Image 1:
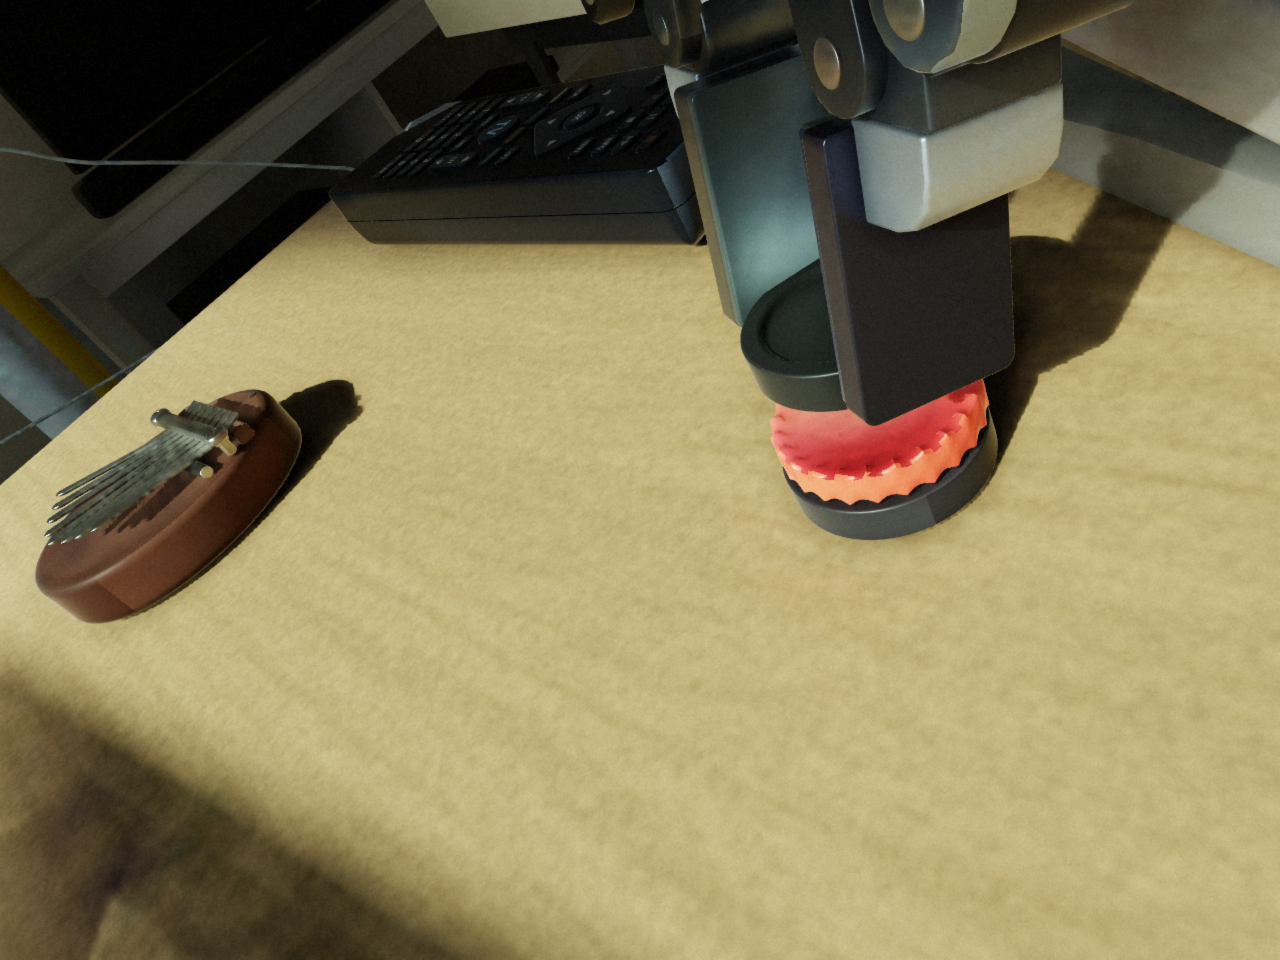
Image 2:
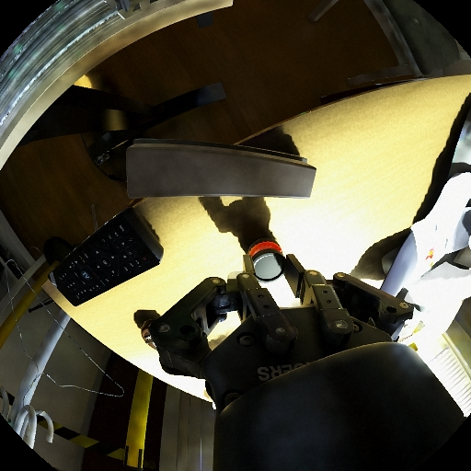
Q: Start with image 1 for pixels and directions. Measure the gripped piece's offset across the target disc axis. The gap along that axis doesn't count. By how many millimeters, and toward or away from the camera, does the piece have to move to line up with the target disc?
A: 1.7 mm toward the camera.

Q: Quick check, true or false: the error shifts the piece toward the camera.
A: False

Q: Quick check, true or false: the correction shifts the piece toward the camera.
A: True

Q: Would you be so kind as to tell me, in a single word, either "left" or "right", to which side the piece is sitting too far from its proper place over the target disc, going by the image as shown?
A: right

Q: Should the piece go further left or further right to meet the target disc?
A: left

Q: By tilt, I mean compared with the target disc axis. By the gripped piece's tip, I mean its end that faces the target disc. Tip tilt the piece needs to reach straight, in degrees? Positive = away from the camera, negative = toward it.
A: +2°
